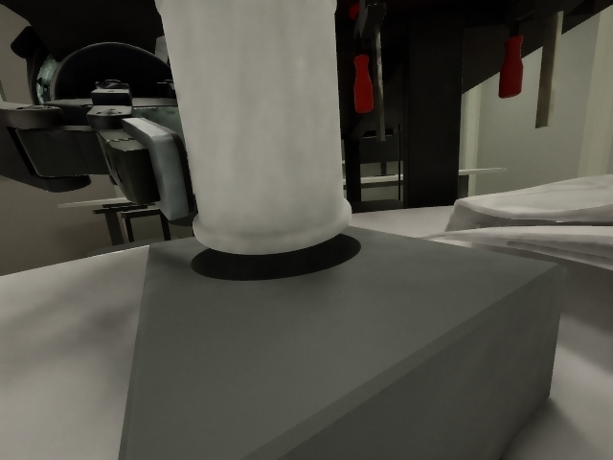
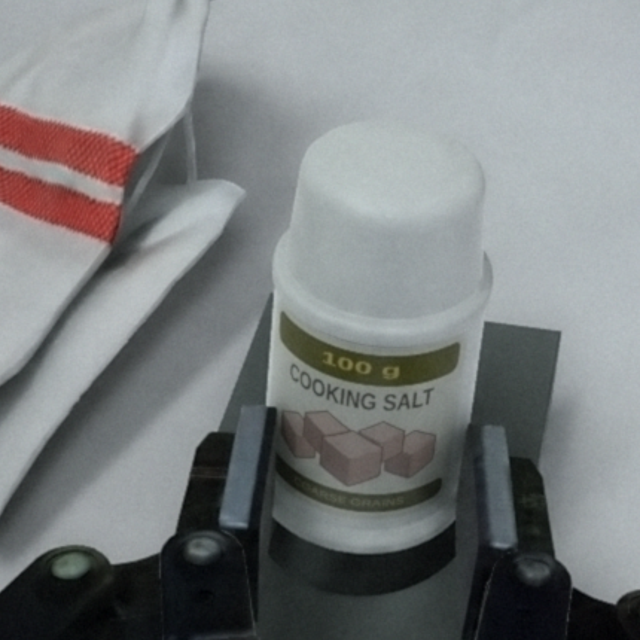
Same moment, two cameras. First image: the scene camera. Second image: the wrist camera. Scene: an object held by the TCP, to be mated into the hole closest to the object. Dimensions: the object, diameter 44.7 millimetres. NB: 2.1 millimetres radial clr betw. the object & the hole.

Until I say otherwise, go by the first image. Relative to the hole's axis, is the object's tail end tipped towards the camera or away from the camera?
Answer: Towards
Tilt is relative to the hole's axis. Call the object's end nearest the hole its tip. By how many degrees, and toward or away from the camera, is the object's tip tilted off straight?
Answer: 12.7 degrees, away from the camera.
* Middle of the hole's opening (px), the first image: (278, 248)
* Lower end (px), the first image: (275, 219)
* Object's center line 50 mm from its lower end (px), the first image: (251, 4)
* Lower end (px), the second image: (361, 472)
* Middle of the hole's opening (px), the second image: (365, 493)
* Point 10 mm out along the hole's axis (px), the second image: (362, 466)
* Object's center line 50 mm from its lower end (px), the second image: (383, 266)
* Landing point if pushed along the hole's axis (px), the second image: (364, 495)
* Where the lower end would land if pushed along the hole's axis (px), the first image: (278, 247)
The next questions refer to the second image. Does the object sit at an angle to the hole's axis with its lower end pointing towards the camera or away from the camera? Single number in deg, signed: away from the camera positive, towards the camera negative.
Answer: -9.4
